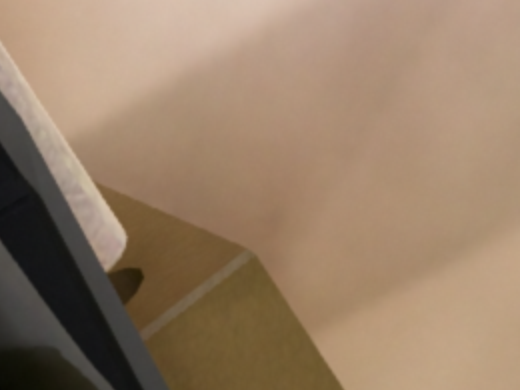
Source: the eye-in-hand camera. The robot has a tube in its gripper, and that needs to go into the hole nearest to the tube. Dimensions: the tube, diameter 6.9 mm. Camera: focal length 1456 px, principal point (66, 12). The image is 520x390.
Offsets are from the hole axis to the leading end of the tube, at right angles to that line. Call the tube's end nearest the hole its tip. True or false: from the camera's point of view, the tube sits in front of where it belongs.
False
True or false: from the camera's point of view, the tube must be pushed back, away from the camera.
False
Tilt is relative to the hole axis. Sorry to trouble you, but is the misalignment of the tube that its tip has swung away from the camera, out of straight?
Yes
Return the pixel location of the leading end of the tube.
(90, 264)
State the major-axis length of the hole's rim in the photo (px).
125 px
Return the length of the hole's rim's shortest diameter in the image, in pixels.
40 px
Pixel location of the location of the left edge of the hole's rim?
(39, 342)
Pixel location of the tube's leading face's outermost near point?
(101, 280)
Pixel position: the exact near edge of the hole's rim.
(102, 324)
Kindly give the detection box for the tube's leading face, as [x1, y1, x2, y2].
[49, 234, 130, 296]
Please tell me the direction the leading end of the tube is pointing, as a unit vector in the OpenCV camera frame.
[0.53, 0.82, 0.23]
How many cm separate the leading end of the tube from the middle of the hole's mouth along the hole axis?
0.2 cm
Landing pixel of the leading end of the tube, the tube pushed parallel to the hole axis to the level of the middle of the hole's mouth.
(101, 281)
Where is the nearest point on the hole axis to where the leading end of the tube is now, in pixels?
(79, 288)
